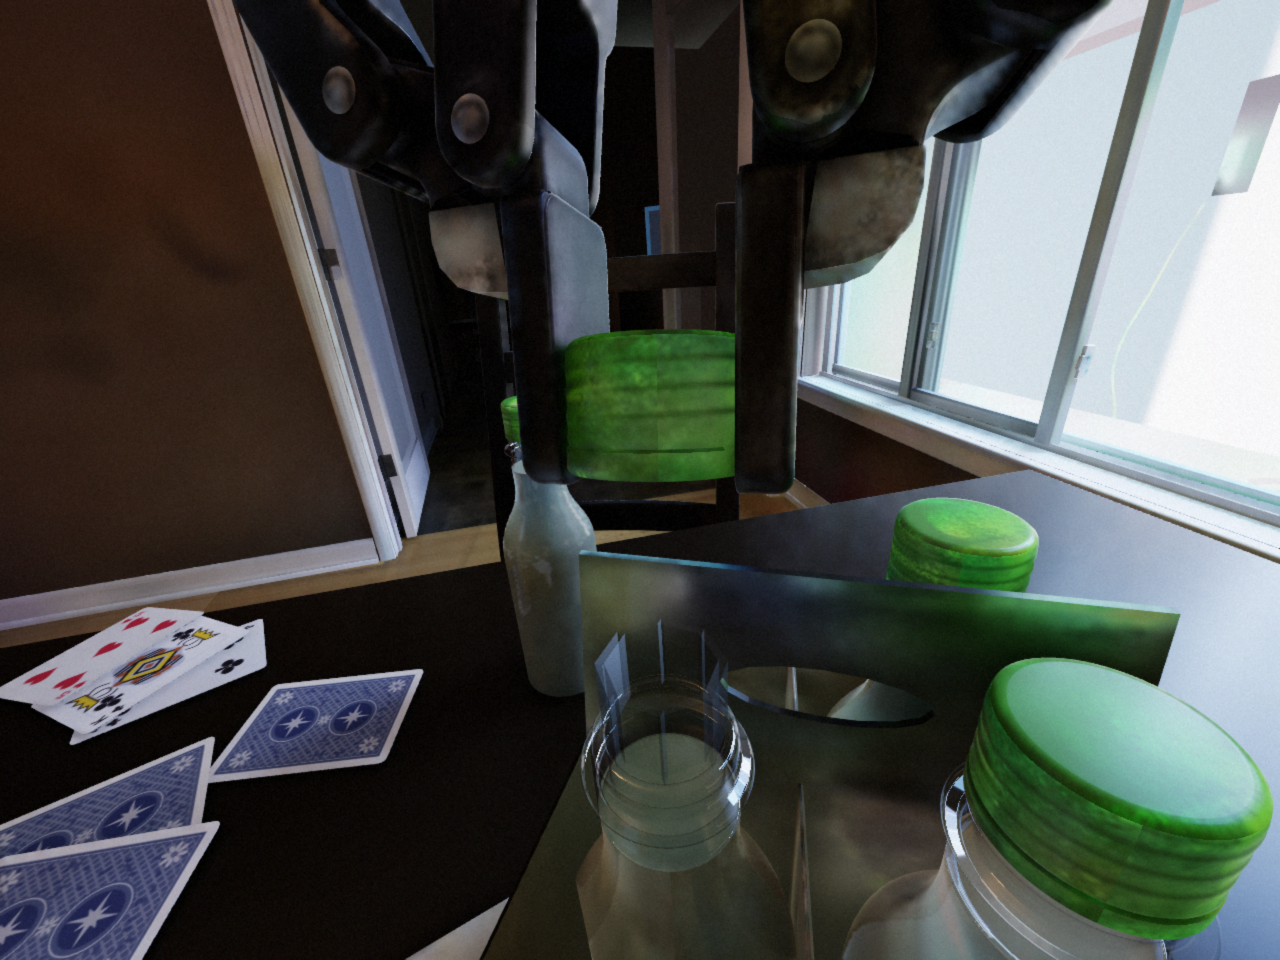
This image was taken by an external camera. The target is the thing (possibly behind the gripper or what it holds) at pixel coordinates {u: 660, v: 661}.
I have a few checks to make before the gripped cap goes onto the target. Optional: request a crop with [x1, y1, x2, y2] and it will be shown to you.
[360, 220, 1000, 860]
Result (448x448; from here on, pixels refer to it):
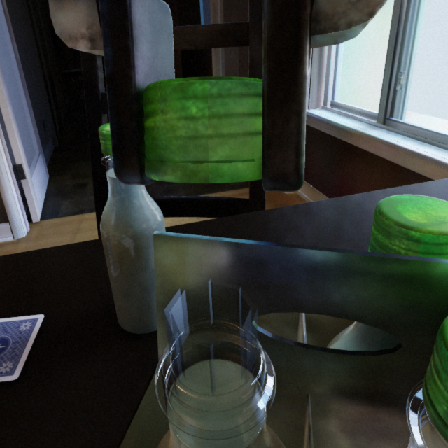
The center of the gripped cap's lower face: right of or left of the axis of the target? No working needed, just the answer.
Right
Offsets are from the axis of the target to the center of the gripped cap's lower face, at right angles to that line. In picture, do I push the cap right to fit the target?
No
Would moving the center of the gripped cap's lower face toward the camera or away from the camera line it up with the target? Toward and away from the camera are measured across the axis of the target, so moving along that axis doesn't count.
Toward
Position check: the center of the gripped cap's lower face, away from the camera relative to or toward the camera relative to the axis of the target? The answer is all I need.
Away
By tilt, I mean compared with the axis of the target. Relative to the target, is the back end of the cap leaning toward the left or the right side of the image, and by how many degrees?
Toward the right side, 3 degrees
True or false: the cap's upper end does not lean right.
false
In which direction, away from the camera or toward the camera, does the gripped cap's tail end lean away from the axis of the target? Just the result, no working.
Away
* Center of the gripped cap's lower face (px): [209, 174]
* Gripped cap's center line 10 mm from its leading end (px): [208, 124]
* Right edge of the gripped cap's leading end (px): [273, 173]
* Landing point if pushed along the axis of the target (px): [215, 291]
